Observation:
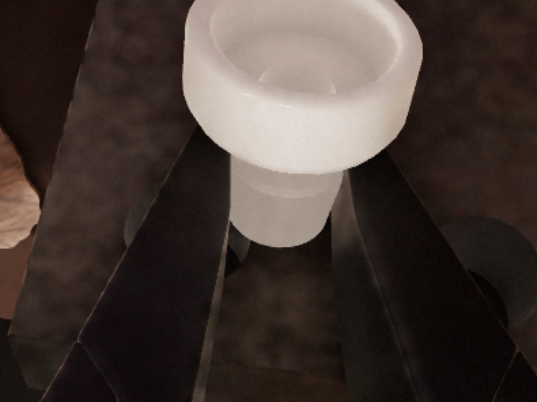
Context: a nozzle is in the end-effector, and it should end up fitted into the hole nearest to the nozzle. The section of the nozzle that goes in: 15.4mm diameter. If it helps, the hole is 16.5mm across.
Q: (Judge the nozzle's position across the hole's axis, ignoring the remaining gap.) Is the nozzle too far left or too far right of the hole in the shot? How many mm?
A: Right, 11 mm
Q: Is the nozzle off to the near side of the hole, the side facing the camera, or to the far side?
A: near
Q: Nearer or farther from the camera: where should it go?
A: farther
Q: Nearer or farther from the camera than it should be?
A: nearer
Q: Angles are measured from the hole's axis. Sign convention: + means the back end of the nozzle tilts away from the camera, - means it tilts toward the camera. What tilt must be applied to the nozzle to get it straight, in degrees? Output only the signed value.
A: -16
